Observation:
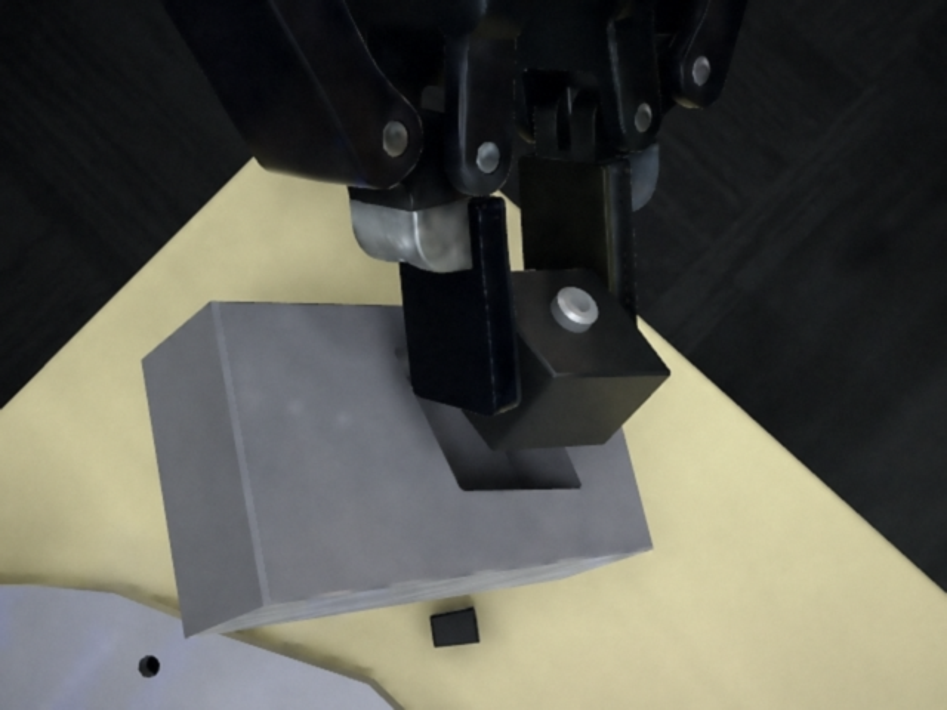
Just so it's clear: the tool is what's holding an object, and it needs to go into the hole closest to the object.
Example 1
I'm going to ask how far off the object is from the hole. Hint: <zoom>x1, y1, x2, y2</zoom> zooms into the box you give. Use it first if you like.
<zoom>350, 220, 730, 600</zoom>
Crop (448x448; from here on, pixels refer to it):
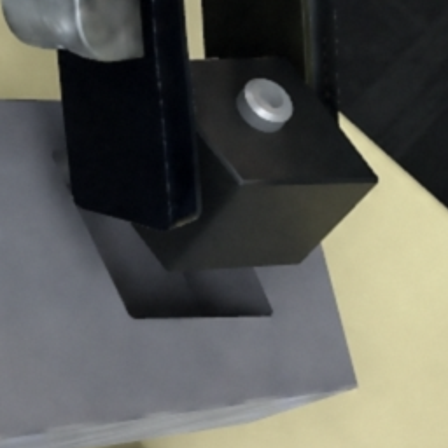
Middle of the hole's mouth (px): [165, 235]
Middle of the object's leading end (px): [189, 211]
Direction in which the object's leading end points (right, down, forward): [-0.42, 0.56, 0.71]
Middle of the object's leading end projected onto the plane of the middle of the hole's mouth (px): [165, 223]
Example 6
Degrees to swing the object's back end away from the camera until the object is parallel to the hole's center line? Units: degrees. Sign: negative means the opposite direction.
2
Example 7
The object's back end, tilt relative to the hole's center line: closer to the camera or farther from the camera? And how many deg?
2° closer
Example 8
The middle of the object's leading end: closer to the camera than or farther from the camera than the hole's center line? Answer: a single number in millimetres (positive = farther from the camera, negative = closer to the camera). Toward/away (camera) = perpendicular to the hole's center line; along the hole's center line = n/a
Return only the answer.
1.2
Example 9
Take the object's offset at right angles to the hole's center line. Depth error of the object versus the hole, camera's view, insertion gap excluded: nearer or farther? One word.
farther
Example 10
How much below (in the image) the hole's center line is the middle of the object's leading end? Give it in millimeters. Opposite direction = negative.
-1.8
